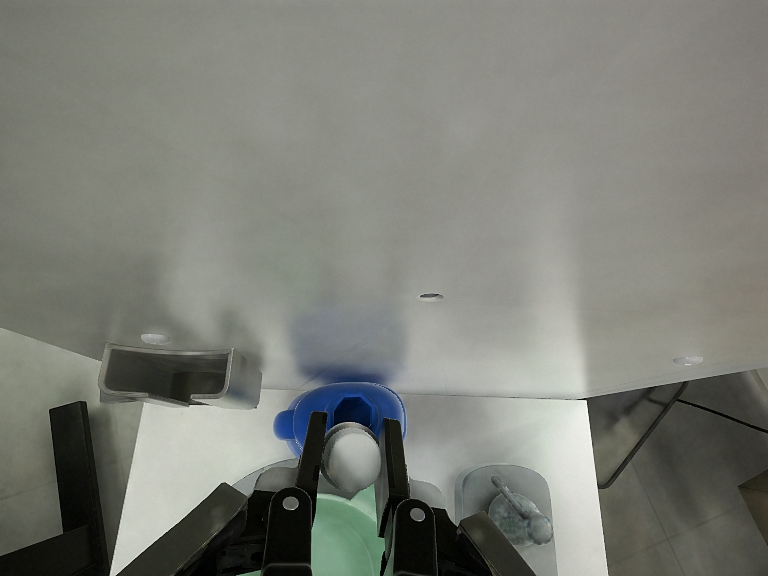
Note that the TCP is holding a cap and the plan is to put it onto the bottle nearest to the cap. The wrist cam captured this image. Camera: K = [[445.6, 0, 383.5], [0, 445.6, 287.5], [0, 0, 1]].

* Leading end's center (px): (348,454)
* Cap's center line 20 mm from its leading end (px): (353,459)
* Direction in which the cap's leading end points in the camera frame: [-0.16, 0.27, 0.95]
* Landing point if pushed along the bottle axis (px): (348,454)
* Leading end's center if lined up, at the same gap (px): (353,416)
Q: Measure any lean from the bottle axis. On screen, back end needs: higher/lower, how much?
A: Higher, 3°
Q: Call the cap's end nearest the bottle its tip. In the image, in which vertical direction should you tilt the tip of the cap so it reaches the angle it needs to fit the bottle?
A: Down
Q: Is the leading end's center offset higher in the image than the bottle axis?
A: No
